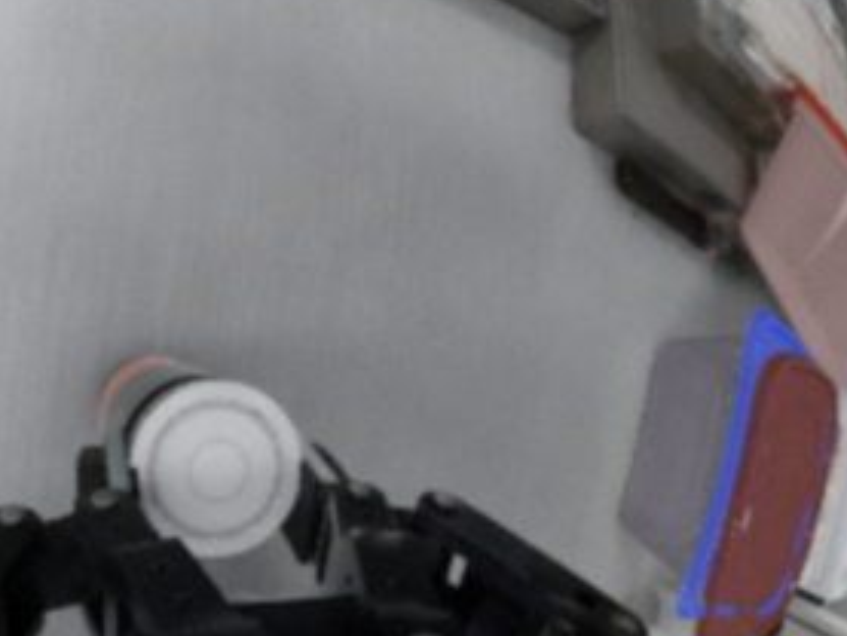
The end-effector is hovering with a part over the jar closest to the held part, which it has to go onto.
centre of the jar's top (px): (197, 453)
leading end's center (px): (207, 461)
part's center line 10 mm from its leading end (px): (215, 469)
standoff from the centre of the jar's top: 9.9 mm
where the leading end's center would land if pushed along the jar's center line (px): (197, 452)
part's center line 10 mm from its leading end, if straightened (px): (218, 472)
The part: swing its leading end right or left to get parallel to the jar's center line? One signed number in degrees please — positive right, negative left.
-4
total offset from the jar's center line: 0.2 mm
